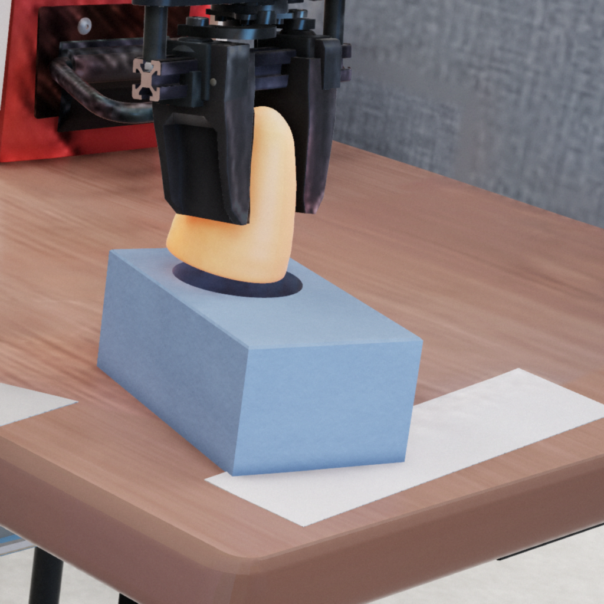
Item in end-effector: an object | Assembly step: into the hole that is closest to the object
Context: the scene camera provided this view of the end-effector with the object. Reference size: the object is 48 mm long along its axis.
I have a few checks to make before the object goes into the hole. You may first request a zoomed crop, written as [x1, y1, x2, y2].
[130, 10, 430, 310]
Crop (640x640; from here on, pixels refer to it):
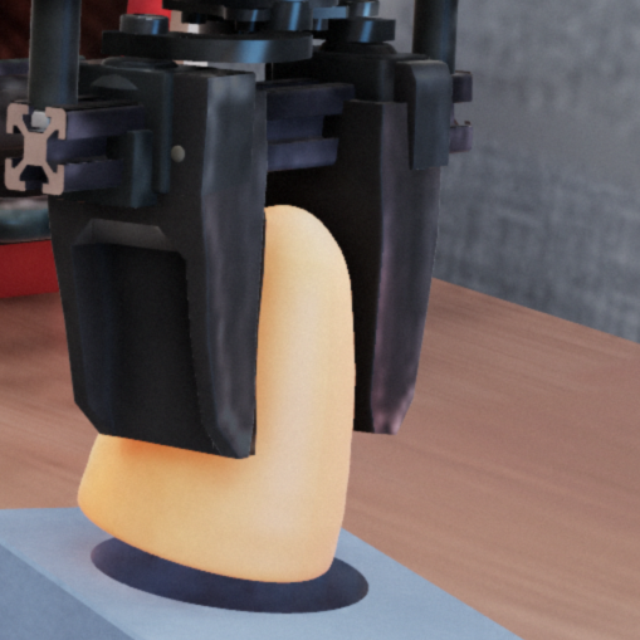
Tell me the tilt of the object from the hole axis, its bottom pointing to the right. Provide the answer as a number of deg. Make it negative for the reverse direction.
-8
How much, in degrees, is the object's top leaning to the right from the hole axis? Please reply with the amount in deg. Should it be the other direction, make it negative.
8
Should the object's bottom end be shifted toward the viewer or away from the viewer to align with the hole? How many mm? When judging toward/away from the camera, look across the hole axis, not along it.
0 mm
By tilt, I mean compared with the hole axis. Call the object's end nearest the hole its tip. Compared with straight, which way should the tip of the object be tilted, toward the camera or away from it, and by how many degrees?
Toward the camera, 2°
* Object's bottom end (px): (203, 533)
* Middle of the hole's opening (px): (229, 569)
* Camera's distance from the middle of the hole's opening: 63.5 cm
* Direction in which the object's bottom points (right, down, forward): [-0.27, 0.91, 0.31]
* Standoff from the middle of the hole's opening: 5 mm
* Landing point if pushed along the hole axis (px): (199, 566)
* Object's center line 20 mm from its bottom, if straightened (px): (220, 393)
